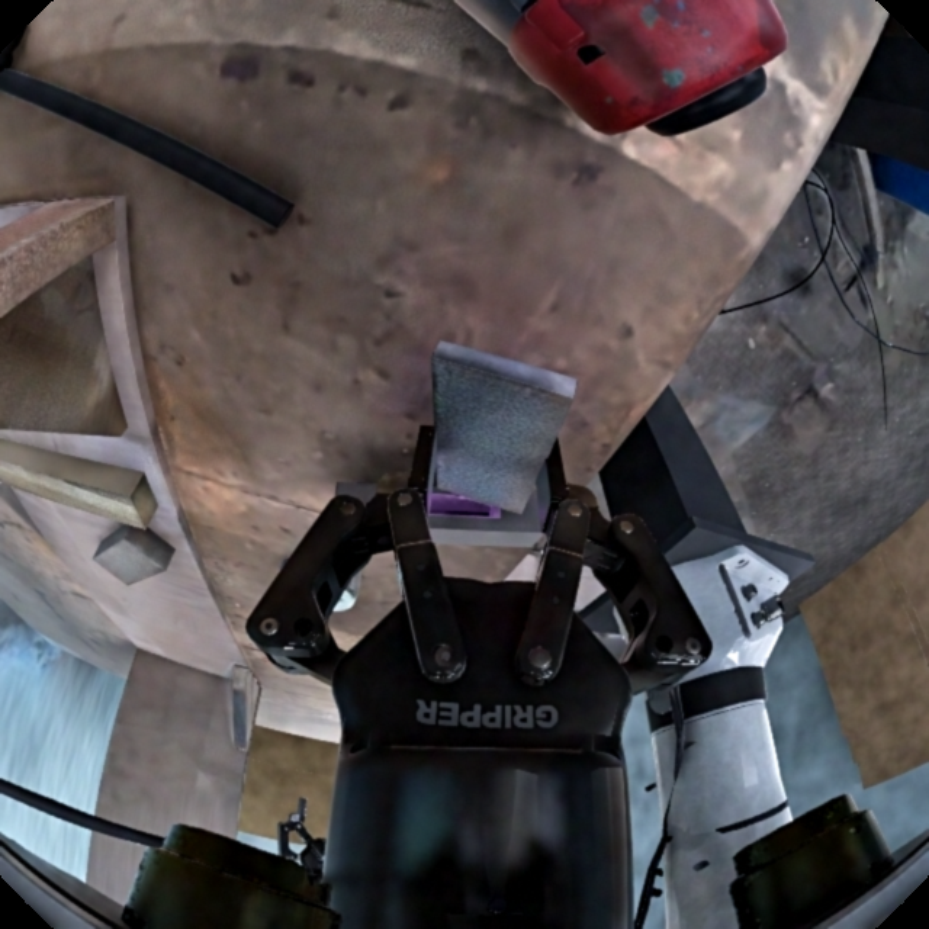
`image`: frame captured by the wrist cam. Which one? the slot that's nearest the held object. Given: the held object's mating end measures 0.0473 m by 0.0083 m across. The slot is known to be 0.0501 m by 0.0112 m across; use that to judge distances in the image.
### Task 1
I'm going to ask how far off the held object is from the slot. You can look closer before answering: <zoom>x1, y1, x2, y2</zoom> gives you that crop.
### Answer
<zoom>390, 290, 620, 520</zoom>
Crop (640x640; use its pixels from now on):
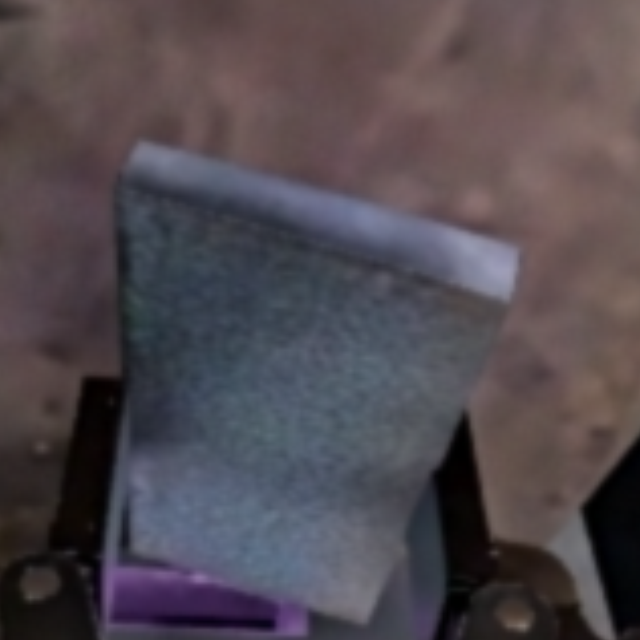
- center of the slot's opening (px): [164, 599]
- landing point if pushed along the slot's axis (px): [249, 588]
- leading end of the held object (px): [253, 572]

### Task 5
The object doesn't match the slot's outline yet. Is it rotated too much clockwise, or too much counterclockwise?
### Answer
It's rotated too much clockwise.

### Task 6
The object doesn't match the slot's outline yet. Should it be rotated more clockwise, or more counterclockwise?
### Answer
It should be rotated more counterclockwise.
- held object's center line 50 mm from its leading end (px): [278, 452]
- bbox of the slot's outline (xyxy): [37, 566, 289, 631]
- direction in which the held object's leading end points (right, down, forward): [-0.04, 0.43, 0.90]

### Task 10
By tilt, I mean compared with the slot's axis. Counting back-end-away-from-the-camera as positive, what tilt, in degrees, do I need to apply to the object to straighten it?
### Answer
-4 degrees

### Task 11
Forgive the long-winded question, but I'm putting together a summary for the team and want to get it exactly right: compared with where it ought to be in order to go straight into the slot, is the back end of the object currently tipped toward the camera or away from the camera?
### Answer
Away

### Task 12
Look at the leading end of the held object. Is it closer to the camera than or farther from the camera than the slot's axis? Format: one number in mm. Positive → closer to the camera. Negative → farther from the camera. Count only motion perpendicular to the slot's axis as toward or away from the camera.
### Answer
-4.1
